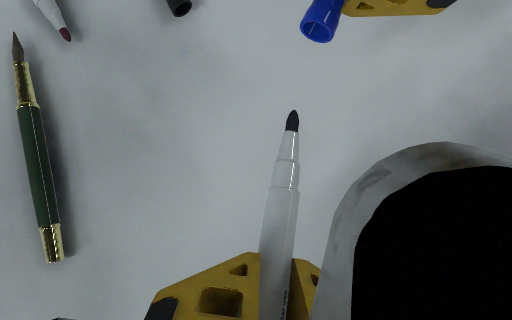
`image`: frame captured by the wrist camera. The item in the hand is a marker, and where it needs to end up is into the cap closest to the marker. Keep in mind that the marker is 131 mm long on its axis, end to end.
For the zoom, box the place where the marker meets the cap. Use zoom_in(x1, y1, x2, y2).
zoom_in(220, 0, 430, 210)
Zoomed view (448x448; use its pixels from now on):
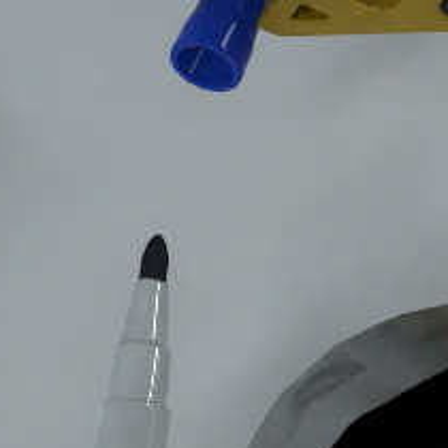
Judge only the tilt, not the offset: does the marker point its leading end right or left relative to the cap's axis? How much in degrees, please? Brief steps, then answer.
Leading end at (158, 235)
30 mm back along its center line: (135, 411)
If it were straight, that would be at (86, 396)
The difference has a component of 50.0 px right
At about 6.25 px/mm, that's 50.0 / 6.25 = 8.0 mm
Its rear end leans asin(8.0 / 30) = 15° that way, so its leading end points left
Answer: 15° left
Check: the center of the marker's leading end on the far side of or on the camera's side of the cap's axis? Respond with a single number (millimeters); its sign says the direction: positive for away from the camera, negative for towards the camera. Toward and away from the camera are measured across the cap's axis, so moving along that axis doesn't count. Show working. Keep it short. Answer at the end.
Leading end at (158, 235), cap at (204, 68)
Gap along the axis ≈ 33.6 mm
Pushed straight in, it lands at (231, 70)
Its miss has a component of 8.6 px towards the camera
Scale that way ≈ 3.3 px/mm
Offset = 8.6 / 3.3 = 2.6 mm
Answer: -2.6
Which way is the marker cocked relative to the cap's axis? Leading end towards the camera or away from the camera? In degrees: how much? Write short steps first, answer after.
If it were straight, the marker would be seen about 69° from end-on
It's seen about 69° from end-on
Its rear end leans 69 - 69 = 0°
Answer: 0°
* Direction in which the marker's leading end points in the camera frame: [0.15, -0.97, 0.21]
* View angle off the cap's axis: 57°
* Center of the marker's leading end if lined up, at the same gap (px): (131, 229)
